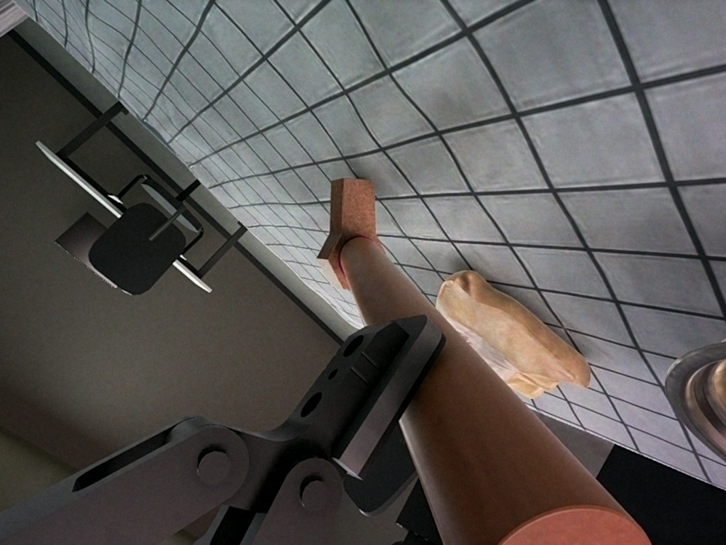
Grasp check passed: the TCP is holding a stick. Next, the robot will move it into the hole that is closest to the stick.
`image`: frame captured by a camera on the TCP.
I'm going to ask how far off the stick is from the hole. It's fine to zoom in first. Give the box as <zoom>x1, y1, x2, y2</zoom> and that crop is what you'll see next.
<zoom>310, 170, 500, 360</zoom>
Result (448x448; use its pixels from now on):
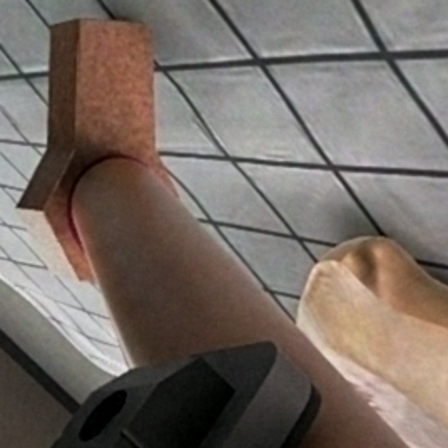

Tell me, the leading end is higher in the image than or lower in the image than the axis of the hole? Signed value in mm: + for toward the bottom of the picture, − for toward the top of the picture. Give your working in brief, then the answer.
Leading end at [119, 205], hole at [116, 209]
Gap along the axis ≈ 7.3 mm
Pushed straight in, it lands at [106, 204]
Its miss has a component of 3.9 px toward the top of the picture
Scale that way ≈ 3.63 px/mm
Offset = 3.9 / 3.63 = 1.1 mm
So: -1.1

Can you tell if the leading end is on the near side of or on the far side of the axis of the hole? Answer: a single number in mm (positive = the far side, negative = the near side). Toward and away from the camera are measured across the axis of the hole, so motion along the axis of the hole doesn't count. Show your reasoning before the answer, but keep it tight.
Leading end at [119, 205], hole at [116, 209]
Gap along the axis ≈ 7.3 mm
Pushed straight in, it lands at [106, 204]
Its miss has a component of 10.3 px to the near side
Scale that way ≈ 3.2 px/mm
Offset = 10.3 / 3.2 = 3.2 mm
So: -3.2

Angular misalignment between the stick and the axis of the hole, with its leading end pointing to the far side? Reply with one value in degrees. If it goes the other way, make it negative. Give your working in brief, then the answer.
Leading end at [119, 205]
50 mm back along its center line: [144, 246]
If it were straight, that would be at [221, 215]
The difference has a component of 65.0 px to the near side
At about 3.75 px/mm, that's 65.0 / 3.75 = 17.3 mm
Its back end leans asin(17.3 / 50) = 20° that way, so its leading end points to the far side
So: 20

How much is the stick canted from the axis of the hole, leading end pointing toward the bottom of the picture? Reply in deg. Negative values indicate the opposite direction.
-10

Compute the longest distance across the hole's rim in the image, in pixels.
102

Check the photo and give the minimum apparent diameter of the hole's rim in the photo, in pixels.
89

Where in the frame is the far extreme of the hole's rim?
[160, 213]

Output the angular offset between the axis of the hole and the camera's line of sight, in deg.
28

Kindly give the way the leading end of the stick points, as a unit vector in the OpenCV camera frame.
[-0.12, -0.21, 0.97]

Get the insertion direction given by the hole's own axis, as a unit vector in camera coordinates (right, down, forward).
[-0.48, -0.07, 0.88]

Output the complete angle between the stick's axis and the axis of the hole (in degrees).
23
